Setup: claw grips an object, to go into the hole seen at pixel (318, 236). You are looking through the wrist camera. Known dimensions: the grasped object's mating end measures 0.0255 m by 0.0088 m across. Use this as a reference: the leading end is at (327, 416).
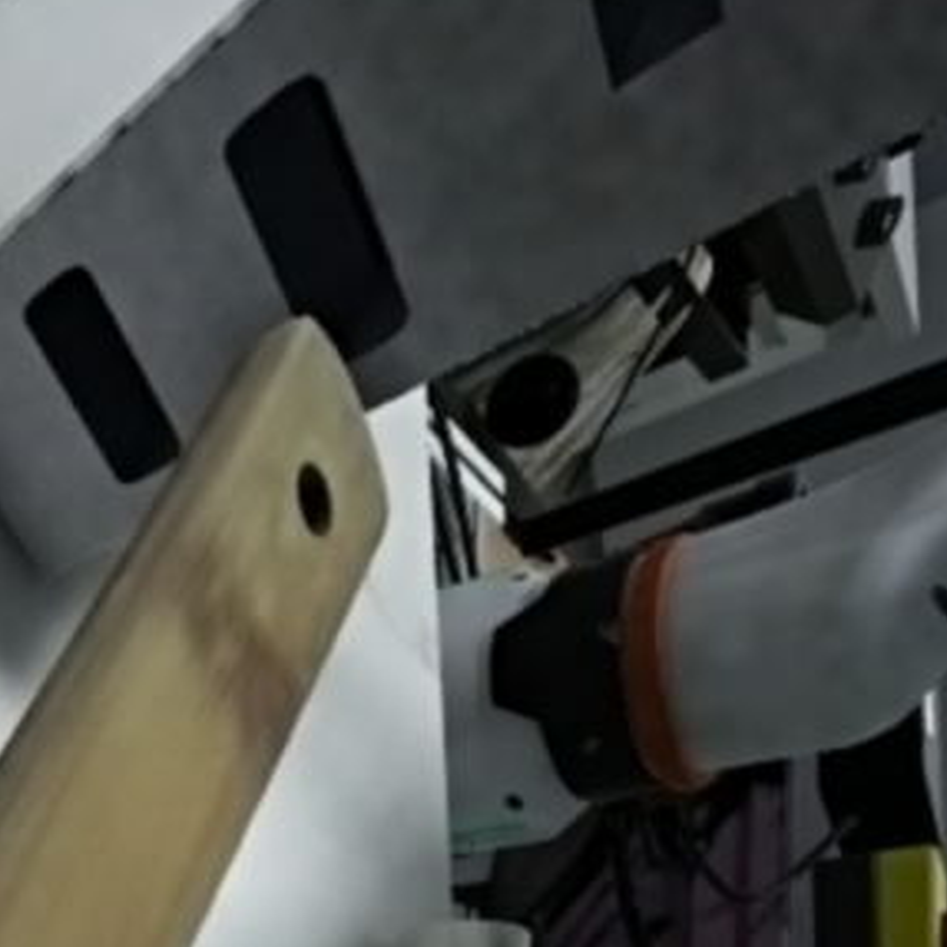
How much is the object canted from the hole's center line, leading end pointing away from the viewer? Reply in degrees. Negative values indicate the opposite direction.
0
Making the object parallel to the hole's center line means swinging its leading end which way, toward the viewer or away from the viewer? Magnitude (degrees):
0 degrees
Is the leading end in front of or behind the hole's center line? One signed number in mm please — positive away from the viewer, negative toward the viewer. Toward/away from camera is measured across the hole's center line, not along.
5
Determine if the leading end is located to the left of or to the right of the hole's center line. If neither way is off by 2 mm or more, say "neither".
Right
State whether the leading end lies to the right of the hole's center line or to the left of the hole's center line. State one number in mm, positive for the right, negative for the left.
11
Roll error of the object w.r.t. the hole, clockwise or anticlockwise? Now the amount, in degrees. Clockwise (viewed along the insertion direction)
2 degrees clockwise
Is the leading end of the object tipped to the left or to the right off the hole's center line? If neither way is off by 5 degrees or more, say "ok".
ok
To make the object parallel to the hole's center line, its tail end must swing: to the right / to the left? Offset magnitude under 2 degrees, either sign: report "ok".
ok
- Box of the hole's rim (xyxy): [216, 59, 415, 379]
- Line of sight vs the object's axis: 29 degrees
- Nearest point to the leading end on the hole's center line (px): (266, 317)
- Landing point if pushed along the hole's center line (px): (372, 332)
